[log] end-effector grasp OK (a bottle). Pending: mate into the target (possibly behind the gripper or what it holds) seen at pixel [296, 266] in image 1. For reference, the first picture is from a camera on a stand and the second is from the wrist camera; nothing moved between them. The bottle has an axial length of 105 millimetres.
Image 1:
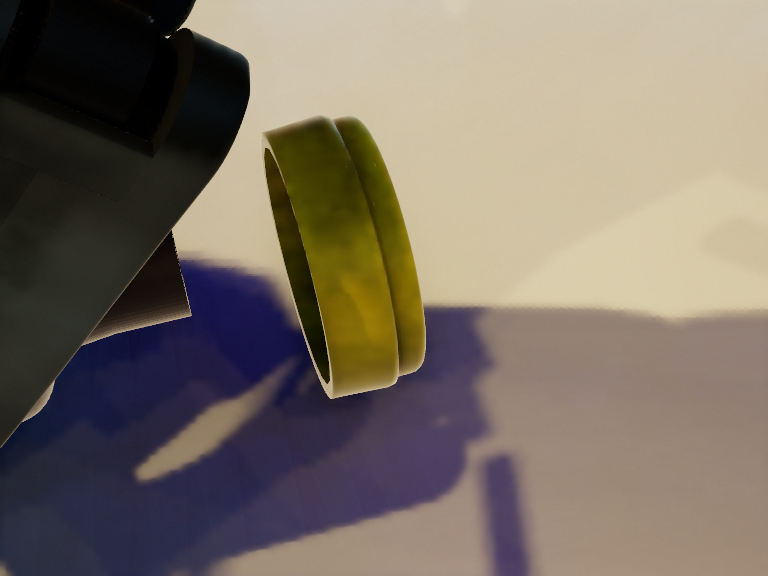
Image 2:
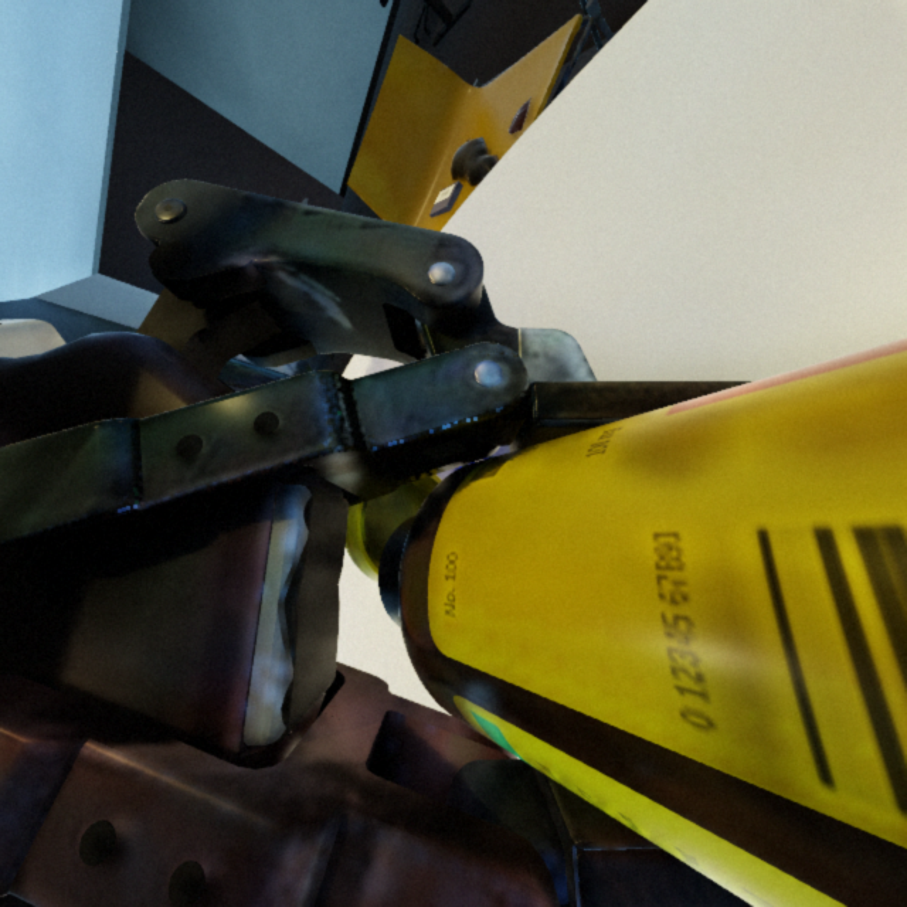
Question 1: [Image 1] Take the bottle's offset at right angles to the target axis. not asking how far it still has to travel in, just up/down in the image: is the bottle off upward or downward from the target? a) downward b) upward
b

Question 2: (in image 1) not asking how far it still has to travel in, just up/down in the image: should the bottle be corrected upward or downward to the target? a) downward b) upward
a

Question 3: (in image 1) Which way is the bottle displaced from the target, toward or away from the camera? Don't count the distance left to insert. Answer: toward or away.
away
